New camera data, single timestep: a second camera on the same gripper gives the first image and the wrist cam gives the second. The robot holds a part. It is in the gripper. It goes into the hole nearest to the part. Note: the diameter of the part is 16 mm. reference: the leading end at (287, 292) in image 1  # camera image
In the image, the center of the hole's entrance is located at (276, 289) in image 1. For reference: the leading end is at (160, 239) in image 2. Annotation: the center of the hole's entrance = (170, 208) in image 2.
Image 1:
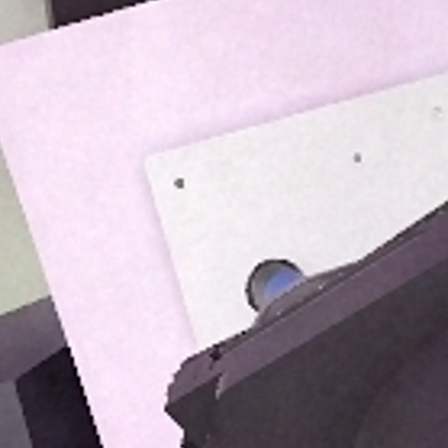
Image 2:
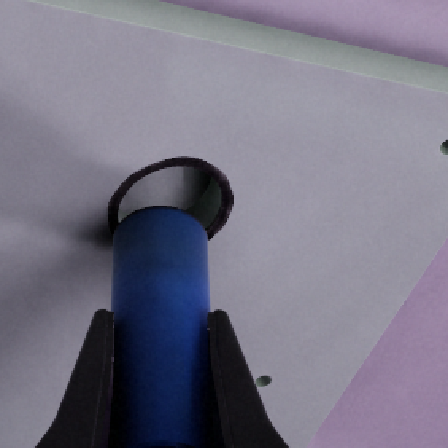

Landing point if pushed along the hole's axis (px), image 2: (155, 224)
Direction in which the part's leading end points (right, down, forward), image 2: [0.01, -0.73, 0.69]
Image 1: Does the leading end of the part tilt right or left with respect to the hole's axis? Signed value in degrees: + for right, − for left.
-7
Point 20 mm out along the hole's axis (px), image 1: (276, 297)
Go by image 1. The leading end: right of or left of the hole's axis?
Right
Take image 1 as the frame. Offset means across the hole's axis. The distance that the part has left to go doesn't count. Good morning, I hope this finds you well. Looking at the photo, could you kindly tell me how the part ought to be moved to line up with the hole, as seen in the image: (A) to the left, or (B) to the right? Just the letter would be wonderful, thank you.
A
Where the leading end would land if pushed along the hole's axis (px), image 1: (287, 290)
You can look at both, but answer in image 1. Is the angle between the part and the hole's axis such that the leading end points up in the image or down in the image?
Up
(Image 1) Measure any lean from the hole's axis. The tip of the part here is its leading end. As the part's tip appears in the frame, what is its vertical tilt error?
Tip tilted up
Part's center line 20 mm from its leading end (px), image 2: (160, 325)
